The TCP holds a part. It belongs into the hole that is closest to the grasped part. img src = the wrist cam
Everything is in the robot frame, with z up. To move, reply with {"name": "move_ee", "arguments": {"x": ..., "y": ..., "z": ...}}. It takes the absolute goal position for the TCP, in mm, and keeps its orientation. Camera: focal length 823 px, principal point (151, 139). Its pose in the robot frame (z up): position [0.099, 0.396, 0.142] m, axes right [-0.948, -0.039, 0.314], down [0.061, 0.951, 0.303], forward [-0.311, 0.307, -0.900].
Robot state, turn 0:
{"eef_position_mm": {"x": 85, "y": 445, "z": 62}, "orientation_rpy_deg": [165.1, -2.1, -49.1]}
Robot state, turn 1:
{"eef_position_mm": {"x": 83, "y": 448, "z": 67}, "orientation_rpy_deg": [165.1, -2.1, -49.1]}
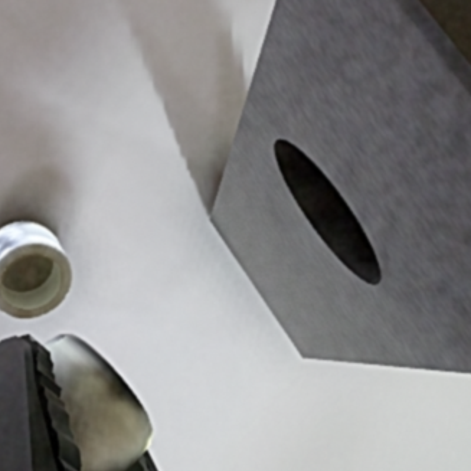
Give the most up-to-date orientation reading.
[165.1, -2.1, -49.1]
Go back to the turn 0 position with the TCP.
{"name": "move_ee", "arguments": {"x": 85, "y": 445, "z": 62}}
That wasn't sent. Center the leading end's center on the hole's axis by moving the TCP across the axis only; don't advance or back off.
{"name": "move_ee", "arguments": {"x": 86, "y": 443, "z": 71}}
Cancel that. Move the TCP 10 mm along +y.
{"name": "move_ee", "arguments": {"x": 83, "y": 458, "z": 67}}
